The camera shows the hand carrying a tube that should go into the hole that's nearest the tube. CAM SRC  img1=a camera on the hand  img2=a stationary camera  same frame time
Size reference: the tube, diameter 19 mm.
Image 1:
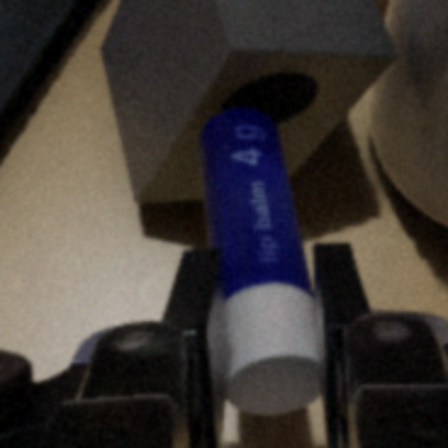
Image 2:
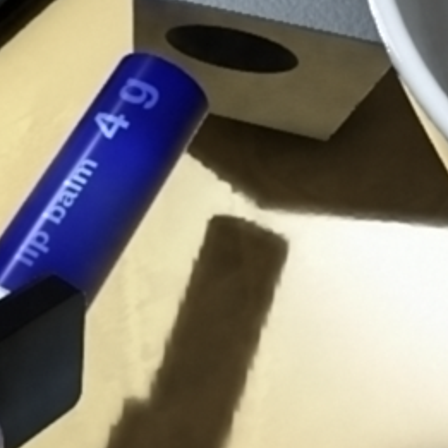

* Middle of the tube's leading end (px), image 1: (238, 138)
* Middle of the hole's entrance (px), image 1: (269, 102)
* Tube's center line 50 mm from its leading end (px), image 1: (265, 308)
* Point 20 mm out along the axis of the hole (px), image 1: (293, 172)
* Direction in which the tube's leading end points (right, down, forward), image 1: [-0.14, -0.65, 0.75]
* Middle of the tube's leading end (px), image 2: (164, 85)
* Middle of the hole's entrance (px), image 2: (230, 50)
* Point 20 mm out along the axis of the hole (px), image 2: (208, 151)
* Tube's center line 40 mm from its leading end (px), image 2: (54, 256)
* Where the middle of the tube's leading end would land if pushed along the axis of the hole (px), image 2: (174, 40)
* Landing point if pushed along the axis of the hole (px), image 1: (228, 105)
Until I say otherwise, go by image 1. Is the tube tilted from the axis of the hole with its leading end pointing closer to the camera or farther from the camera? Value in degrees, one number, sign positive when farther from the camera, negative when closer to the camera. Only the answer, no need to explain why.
23
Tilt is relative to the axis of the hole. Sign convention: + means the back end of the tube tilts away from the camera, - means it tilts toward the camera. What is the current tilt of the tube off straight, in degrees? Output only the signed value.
-23
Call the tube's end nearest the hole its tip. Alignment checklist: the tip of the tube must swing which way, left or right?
left
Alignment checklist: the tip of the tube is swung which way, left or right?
right
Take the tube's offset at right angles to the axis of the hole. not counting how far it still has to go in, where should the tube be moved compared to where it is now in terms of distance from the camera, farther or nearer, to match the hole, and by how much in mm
farther, 4.3 mm
